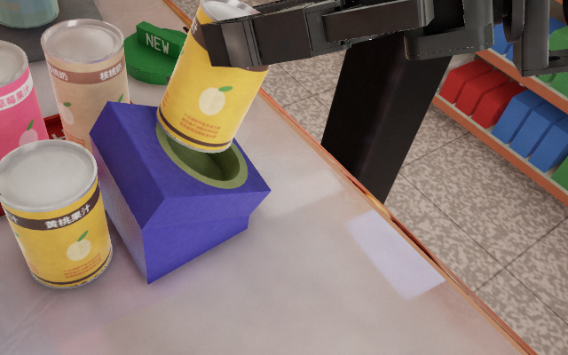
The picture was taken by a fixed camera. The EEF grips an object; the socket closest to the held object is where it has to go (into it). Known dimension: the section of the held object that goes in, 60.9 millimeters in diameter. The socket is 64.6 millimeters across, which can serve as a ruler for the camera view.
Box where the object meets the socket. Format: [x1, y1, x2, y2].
[130, 20, 310, 200]
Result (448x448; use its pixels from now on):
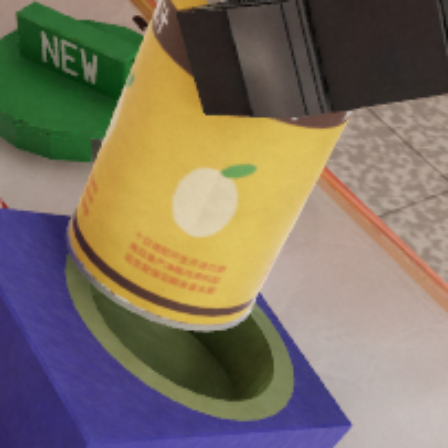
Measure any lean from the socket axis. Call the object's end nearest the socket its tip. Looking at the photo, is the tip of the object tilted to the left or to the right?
To the right.
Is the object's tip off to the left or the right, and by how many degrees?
The right, 9°
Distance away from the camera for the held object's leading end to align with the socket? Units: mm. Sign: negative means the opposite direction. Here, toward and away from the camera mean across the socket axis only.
-9.5
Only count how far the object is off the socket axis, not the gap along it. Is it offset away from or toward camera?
Away
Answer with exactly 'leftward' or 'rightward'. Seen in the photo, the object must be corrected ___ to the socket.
rightward
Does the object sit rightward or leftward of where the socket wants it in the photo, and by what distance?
Leftward, 15.6 mm
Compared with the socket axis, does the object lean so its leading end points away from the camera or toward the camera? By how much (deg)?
3° away
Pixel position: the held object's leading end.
(162, 265)
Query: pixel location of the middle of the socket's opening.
(185, 321)
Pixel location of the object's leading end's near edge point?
(128, 310)
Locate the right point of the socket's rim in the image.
(271, 383)
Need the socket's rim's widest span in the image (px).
214
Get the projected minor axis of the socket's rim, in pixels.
108
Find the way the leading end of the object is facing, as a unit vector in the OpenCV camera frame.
[-0.45, 0.72, 0.52]
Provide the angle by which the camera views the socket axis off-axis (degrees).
59
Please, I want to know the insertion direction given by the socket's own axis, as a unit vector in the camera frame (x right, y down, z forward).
[-0.59, 0.66, 0.46]
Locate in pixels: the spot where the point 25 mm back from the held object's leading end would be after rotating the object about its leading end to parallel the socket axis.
(204, 205)
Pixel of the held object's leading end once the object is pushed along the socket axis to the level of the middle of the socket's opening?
(152, 278)
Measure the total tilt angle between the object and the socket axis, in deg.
9
